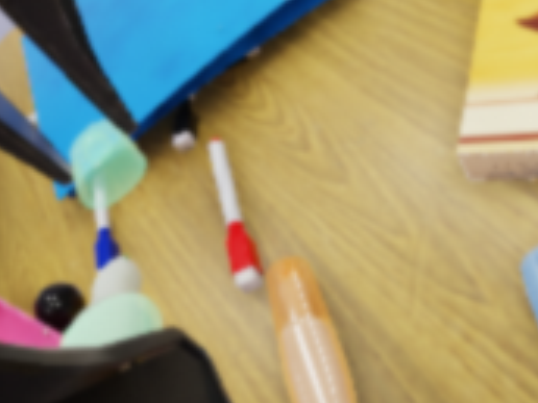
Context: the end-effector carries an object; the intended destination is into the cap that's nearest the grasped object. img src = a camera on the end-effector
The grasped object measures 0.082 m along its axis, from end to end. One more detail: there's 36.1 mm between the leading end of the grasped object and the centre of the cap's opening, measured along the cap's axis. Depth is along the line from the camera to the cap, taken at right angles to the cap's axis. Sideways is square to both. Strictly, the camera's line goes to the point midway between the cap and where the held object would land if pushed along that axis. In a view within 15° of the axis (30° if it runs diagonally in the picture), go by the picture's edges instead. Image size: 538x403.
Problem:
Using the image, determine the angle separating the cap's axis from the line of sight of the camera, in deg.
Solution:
26°
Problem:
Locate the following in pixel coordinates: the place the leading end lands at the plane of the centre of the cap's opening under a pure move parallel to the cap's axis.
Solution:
[98, 202]
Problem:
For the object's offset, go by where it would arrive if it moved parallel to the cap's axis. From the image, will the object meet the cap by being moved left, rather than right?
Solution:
No
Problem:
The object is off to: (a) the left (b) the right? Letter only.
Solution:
a
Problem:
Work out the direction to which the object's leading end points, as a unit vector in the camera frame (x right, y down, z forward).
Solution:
[0.08, -0.41, 0.91]
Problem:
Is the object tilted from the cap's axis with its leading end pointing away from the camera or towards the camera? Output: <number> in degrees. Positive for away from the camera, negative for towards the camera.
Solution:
8
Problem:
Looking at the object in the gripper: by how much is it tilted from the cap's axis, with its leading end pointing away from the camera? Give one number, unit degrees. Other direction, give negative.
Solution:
8
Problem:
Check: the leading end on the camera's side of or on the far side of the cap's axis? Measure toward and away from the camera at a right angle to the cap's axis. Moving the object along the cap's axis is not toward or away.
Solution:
far side
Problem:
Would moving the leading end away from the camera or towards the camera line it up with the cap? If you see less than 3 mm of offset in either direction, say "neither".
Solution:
towards
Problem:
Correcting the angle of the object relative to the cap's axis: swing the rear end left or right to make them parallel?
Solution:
right
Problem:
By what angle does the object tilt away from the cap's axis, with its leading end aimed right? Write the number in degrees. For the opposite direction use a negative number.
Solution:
14
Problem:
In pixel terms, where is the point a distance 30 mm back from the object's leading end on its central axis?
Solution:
[111, 323]
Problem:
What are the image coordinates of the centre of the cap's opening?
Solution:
[112, 179]
